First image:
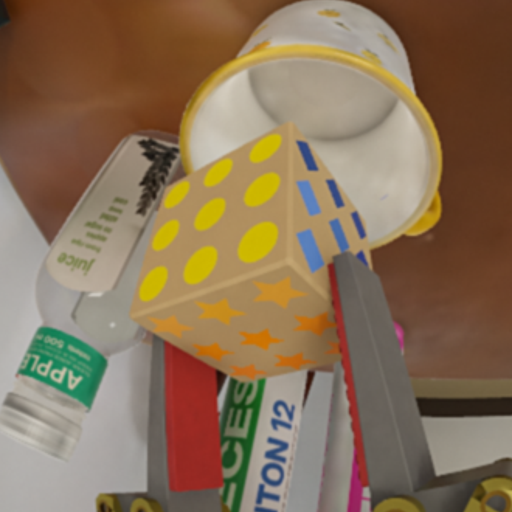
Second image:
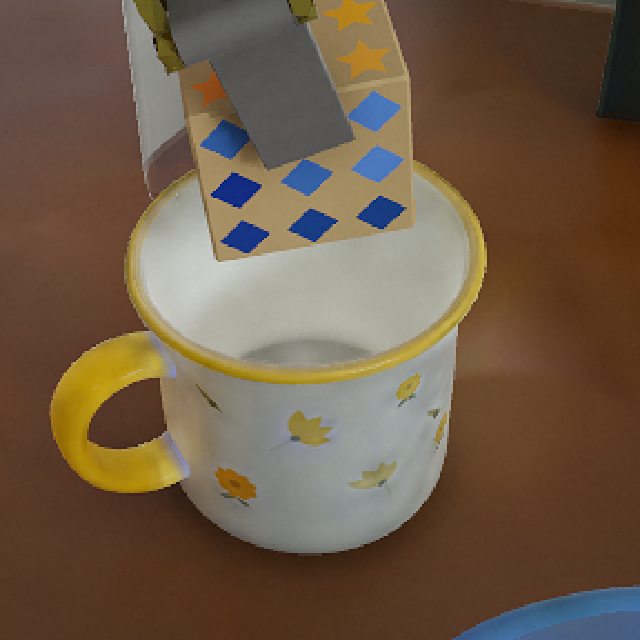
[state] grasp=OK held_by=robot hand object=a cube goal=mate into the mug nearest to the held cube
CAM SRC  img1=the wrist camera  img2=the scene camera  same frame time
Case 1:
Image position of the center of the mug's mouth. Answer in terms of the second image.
[301, 245]

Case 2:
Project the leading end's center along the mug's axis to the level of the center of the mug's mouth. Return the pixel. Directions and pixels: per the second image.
[300, 213]

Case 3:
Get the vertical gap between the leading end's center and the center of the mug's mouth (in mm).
14

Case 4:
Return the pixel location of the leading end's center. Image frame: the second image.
[299, 177]

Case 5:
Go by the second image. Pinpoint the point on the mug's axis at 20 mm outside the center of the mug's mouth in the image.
[300, 191]

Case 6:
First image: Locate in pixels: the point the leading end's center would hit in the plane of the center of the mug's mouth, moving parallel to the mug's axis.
[274, 180]

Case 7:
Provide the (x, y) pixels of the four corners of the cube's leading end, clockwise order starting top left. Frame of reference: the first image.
[164, 186], [291, 117], [365, 220], [251, 265]

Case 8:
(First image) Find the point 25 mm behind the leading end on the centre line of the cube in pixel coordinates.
[264, 256]

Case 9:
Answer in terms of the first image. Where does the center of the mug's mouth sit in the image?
[306, 172]

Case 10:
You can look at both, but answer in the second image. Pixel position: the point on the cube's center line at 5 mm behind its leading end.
[297, 165]

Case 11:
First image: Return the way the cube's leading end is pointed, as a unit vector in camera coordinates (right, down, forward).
[0.02, -0.71, 0.70]

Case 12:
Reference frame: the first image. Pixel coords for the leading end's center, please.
[267, 204]

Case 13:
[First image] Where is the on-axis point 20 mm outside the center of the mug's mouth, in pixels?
[299, 208]

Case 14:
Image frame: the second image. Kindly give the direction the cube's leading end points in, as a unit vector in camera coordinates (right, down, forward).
[0.19, 0.65, 0.74]

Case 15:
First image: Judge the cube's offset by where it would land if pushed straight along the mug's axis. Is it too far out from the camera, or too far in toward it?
Too far out from the camera, 8 mm.

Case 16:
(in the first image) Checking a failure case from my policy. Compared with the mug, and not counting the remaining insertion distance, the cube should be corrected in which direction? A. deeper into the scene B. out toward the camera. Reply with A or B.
B

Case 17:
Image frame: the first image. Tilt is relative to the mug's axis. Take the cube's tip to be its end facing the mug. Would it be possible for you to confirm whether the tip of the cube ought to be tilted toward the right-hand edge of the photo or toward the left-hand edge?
It ought to be tilted toward the right-hand edge.
